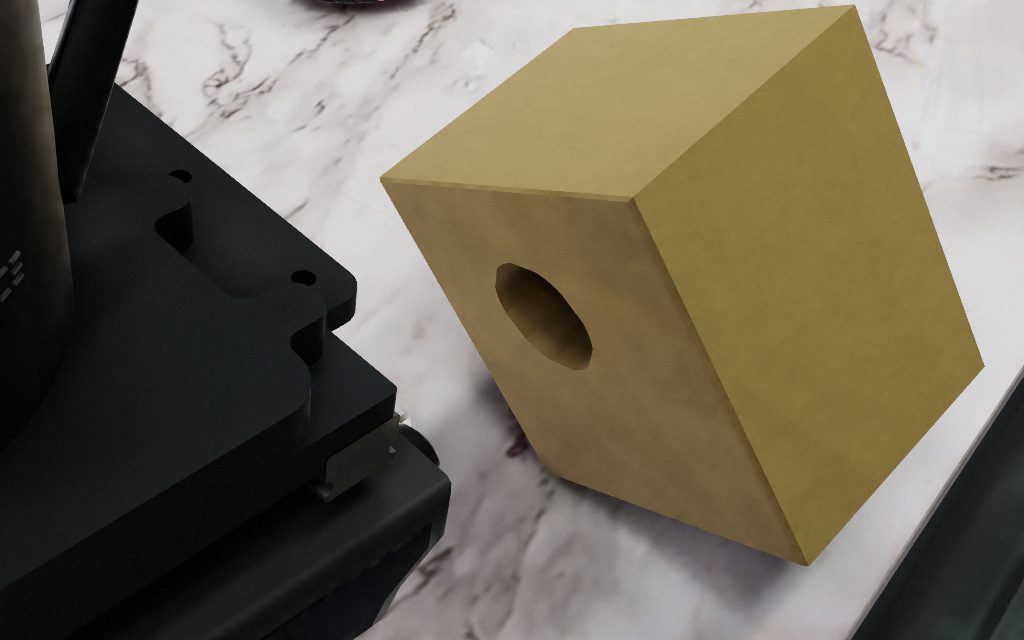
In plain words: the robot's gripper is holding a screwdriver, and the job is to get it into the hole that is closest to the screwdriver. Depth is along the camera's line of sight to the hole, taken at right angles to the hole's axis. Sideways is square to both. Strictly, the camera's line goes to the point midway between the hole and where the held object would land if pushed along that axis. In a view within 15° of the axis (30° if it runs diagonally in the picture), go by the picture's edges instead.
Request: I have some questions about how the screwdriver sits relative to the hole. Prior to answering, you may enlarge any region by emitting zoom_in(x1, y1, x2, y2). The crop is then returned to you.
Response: zoom_in(300, 110, 670, 480)
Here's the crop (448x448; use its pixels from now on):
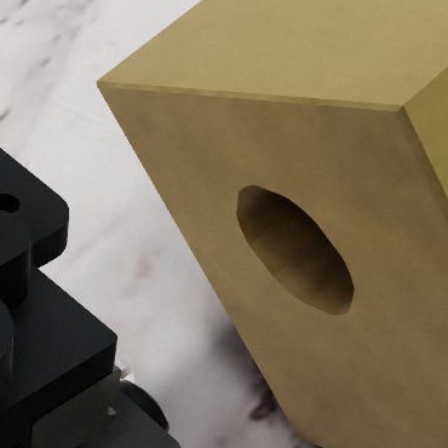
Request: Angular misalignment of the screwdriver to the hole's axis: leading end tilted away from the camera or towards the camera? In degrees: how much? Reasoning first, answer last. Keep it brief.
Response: If it were straight, the screwdriver would be seen about 73° from end-on
It's seen about 74° from end-on
Its back end leans 74 - 73 = 1° away from the camera, so its leading end points towards the camera
Final answer: towards, 1°
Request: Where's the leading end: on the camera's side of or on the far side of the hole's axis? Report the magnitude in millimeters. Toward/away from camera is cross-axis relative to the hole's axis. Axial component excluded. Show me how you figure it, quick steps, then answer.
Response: Leading end at [149, 401], hole at [293, 251]
Gap along the axis ≈ 29.5 mm
Pushed straight in, it lands at [299, 268]
Its miss has a component of 7.3 px away from the camera
Scale that way ≈ 2.96 px/mm
Offset = 7.3 / 2.96 = 2.5 mm
Final answer: far side, 2.5 mm
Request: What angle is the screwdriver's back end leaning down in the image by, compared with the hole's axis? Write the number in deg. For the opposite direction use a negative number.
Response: 1
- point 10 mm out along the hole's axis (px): [244, 295]
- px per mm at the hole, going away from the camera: 3.0
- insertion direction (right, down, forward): [0.69, -0.60, 0.40]
